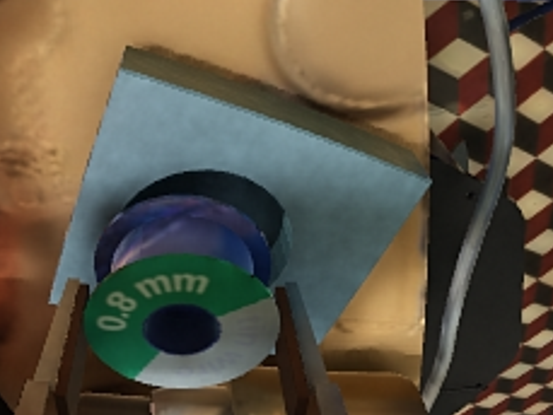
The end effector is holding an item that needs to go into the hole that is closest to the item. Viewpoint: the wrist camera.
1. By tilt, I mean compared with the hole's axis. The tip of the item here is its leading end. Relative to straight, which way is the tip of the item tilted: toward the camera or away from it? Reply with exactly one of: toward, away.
toward

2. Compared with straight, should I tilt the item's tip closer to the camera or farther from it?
Farther from the camera.

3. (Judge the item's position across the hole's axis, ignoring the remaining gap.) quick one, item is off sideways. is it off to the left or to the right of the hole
to the left

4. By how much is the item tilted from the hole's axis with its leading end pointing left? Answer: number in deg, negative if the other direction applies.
-2.0

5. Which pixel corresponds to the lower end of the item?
(182, 266)

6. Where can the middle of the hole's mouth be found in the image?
(202, 248)

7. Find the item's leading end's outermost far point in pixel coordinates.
(187, 325)

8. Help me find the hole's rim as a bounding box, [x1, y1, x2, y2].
[112, 169, 291, 312]

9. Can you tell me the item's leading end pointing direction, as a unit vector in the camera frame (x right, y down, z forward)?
[-0.05, -0.69, 0.72]

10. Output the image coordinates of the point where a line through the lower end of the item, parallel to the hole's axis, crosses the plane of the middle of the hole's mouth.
(182, 255)

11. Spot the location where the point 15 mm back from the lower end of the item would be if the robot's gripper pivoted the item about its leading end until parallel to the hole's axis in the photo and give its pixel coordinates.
(183, 298)
